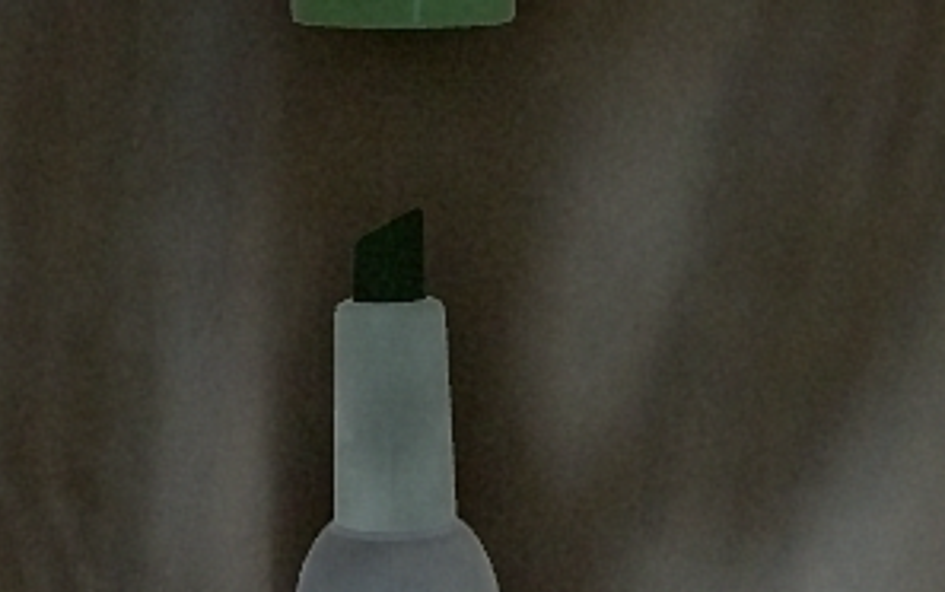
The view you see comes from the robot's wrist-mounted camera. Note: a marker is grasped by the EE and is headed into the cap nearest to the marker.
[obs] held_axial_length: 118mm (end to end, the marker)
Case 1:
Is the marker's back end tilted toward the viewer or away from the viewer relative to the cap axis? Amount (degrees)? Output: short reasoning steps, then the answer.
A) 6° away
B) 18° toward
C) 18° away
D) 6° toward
Leading end at (399, 207)
20 mm back along its center line: (406, 481)
If it were straight, that would be at (398, 474)
The difference has a component of 8.0 px toward the viewer
At about 3.97 px/mm, that's 8.0 / 3.97 = 2.0 mm
Its back end leans asin(2.0 / 20) = 6° that way, so its leading end points away from the viewer
So: D

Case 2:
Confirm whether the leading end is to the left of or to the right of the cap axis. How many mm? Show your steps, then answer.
Leading end at (399, 207), cap at (402, 20)
Gap along the axis ≈ 12.5 mm
Pushed straight in, it lands at (400, 22)
Its miss has a component of 2.3 px to the left
Scale that way ≈ 14.35 px/mm
Offset = 2.3 / 14.35 = 0.2 mm
So: 0.2 mm left

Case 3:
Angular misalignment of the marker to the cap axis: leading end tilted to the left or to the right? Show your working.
Leading end at (399, 207)
20 mm back along its center line: (406, 481)
If it were straight, that would be at (398, 474)
The difference has a component of 7.8 px to the right
At about 13.27 px/mm, that's 7.8 / 13.27 = 0.6 mm
Its back end leans asin(0.6 / 20) = 2° that way, so its leading end points to the left
So: left
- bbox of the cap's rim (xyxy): [307, 14, 498, 26]
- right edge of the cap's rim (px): (498, 19)
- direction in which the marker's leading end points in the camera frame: [-0.03, -0.96, -0.28]
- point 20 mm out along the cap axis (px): (401, 303)
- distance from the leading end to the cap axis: 2.7 mm
